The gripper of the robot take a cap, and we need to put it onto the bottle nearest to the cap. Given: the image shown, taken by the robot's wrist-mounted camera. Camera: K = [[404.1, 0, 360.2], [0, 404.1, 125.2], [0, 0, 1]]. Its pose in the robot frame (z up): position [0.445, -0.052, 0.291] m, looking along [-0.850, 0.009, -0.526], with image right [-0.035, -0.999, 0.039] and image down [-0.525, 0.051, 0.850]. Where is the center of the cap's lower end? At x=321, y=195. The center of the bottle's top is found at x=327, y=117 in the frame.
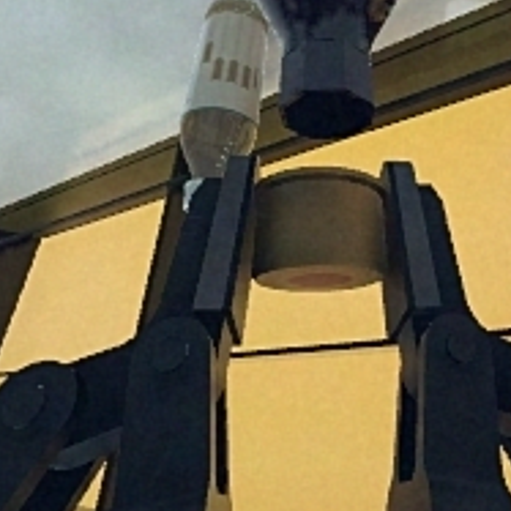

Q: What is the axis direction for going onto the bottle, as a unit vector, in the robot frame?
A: [0.00, 0.00, -1.00]
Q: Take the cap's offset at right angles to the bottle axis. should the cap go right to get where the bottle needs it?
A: yes
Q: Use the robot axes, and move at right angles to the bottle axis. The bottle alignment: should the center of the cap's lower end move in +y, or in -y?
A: -y
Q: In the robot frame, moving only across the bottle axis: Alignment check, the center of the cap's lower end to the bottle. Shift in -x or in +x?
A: +x
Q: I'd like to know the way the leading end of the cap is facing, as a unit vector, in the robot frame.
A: [0.00, 0.00, -1.00]
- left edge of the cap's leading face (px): x=252, y=196
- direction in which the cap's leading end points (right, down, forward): [-0.04, -0.85, 0.53]
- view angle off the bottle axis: 57°
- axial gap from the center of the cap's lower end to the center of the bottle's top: 20 mm
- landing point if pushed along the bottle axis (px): x=322, y=125
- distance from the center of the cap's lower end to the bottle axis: 4 mm
